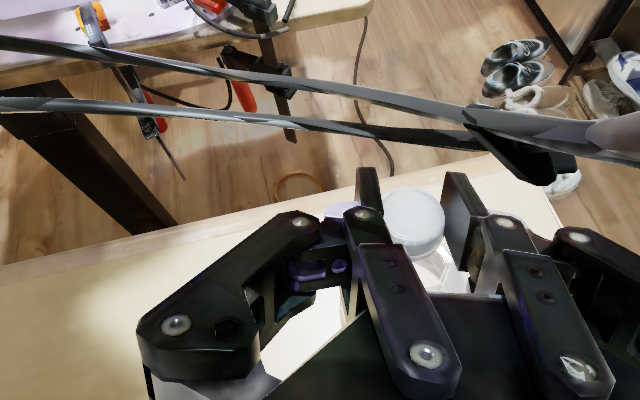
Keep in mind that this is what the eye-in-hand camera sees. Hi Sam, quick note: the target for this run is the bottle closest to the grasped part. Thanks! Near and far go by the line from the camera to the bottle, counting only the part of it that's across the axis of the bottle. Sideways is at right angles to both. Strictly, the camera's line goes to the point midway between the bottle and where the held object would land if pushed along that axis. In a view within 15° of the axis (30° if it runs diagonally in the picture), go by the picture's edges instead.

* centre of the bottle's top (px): (418, 262)
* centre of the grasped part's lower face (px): (404, 228)
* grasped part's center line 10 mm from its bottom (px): (409, 215)
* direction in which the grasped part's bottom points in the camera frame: [-0.01, 0.56, 0.83]
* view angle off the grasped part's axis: 32°
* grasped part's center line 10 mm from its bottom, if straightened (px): (407, 218)
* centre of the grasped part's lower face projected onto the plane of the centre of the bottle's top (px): (403, 232)

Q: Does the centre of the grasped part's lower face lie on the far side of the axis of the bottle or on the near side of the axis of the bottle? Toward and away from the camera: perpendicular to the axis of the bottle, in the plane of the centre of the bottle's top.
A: far side

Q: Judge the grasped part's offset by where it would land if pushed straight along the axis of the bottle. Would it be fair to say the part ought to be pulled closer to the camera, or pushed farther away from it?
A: pulled

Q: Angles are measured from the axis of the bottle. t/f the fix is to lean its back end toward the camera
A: true
